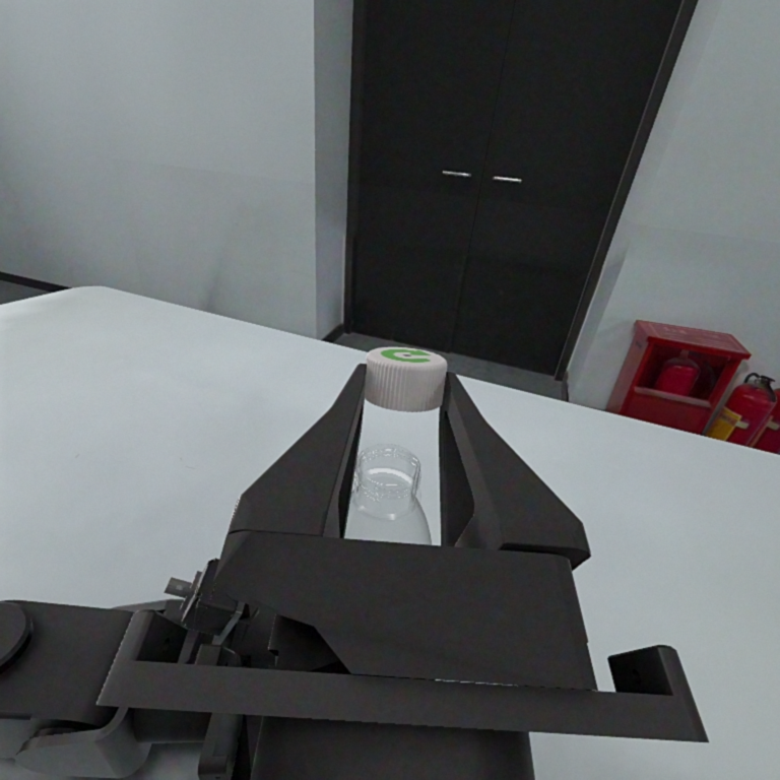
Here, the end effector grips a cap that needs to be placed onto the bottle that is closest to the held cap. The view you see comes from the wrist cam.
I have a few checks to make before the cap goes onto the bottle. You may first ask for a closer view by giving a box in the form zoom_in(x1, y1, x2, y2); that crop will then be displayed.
zoom_in(270, 320, 480, 530)
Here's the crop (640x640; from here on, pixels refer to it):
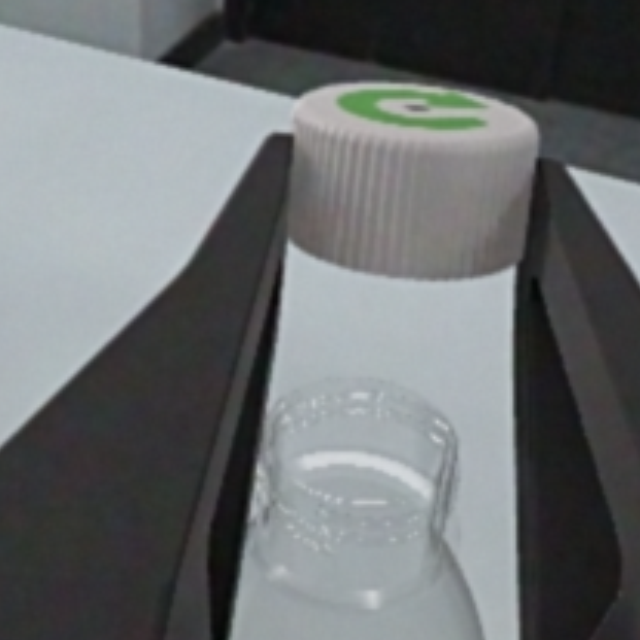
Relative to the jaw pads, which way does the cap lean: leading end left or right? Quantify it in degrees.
0 degrees
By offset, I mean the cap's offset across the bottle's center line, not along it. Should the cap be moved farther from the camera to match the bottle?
No
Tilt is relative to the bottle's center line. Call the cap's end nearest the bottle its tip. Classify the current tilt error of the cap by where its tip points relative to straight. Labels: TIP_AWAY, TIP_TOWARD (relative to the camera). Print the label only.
TIP_TOWARD
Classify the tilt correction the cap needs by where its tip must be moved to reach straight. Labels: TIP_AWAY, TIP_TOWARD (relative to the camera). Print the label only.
TIP_AWAY
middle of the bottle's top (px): x=360, y=436
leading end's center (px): x=403, y=235
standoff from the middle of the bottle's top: 30.8 mm
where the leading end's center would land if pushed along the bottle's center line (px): x=380, y=418
